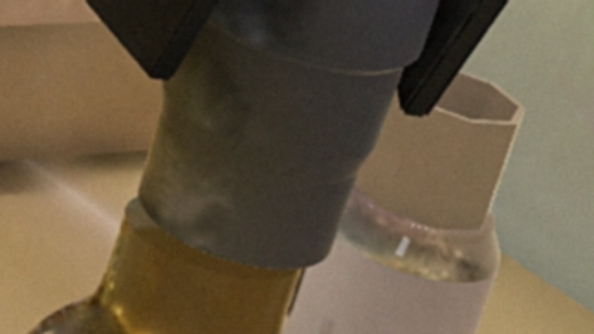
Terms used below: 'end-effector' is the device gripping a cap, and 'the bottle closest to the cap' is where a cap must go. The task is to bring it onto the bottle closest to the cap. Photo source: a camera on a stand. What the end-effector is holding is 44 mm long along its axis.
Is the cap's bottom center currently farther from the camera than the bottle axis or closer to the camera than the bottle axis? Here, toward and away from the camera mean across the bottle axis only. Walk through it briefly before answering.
Bottom at (234, 221), bottle at (214, 235)
Gap along the axis ≈ 3.6 mm
Pushed straight on, it lands at (226, 246)
Its miss has a component of 6.7 px closer to the camera
Scale that way ≈ 2.82 px/mm
Offset = 6.7 / 2.82 = 2.4 mm
=> Closer
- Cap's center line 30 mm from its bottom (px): (299, 18)
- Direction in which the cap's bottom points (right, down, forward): [-0.29, 0.86, 0.43]
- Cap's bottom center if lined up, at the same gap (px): (222, 210)
